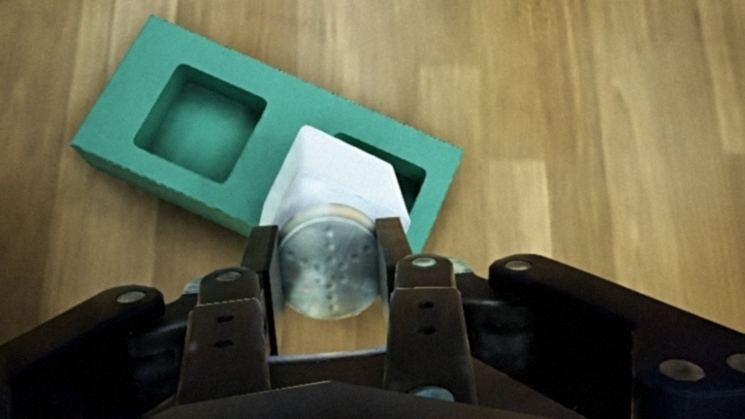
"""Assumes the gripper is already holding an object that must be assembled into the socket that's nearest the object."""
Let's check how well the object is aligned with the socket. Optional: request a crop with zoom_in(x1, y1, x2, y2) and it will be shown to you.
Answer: zoom_in(230, 0, 620, 390)
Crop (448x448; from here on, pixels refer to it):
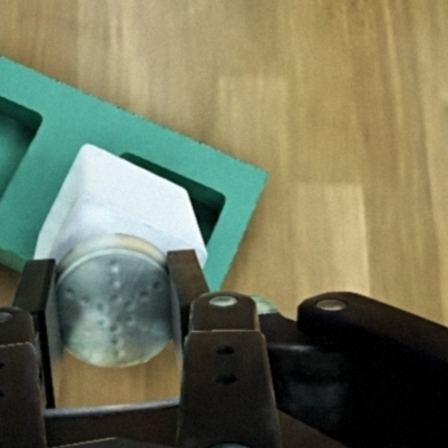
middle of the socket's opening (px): (152, 222)
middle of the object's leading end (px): (112, 214)
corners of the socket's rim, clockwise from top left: (122, 149), (228, 195), (183, 298), (72, 249)
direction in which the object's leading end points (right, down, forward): [-0.07, -0.37, 0.93]
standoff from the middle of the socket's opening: 15 mm
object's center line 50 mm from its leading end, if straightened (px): (114, 150)
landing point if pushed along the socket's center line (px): (112, 229)

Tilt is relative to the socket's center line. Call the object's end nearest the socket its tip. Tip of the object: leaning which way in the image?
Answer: Left

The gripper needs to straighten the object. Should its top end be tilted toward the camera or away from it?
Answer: away

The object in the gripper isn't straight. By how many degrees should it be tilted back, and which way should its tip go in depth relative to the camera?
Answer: 38°, tip toward the camera

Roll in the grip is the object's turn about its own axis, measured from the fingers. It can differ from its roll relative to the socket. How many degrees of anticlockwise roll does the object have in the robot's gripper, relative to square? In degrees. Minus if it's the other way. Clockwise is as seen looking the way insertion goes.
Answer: -30

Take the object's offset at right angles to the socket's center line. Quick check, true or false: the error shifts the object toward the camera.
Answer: True

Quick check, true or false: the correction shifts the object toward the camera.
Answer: False
